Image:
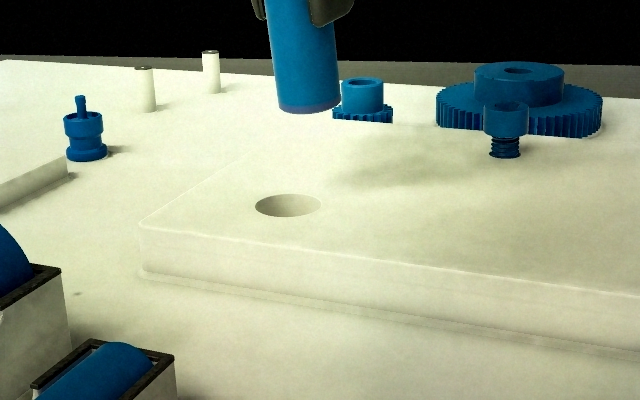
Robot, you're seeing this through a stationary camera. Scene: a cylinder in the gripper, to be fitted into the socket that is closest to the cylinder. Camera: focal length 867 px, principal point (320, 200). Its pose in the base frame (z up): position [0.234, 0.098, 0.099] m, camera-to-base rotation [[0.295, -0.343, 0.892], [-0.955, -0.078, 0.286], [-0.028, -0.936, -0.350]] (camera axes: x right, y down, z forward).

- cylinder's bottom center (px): (310, 104)
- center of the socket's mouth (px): (288, 204)
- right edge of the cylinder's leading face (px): (341, 100)
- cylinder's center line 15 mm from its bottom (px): (303, 46)
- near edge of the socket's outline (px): (288, 216)
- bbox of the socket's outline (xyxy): [255, 193, 321, 216]
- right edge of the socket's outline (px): (321, 203)
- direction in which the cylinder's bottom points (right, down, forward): [0.11, 0.90, 0.42]
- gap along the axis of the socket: 24 mm
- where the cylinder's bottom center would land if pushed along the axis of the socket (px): (313, 194)
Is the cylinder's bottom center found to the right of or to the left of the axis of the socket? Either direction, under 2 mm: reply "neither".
right
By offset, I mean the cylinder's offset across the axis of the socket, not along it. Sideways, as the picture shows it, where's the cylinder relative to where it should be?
Too far right
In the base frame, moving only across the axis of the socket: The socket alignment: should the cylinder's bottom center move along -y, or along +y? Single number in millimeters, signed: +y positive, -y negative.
4
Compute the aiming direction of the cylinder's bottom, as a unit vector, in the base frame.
[0.10, -0.05, -0.99]
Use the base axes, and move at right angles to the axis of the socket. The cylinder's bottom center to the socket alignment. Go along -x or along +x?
-x
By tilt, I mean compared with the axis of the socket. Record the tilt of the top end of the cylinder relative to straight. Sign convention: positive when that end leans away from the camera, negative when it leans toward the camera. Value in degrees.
-4°
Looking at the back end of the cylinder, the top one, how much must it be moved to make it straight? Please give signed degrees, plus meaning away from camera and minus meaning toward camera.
+4°
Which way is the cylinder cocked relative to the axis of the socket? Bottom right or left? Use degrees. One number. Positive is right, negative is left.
5
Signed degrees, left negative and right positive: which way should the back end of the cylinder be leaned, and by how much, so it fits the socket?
+5°
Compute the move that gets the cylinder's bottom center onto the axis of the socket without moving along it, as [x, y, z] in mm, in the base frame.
[-8.6, 3.9, 0.0]
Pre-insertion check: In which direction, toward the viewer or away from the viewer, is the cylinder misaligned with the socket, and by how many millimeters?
Away from the viewer, 7 mm
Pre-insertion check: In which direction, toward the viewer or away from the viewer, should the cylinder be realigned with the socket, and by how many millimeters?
Toward the viewer, 7 mm
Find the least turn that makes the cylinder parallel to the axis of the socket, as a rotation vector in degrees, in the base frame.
[3, 6, 0]
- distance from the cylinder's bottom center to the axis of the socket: 9 mm
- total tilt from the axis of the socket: 7°
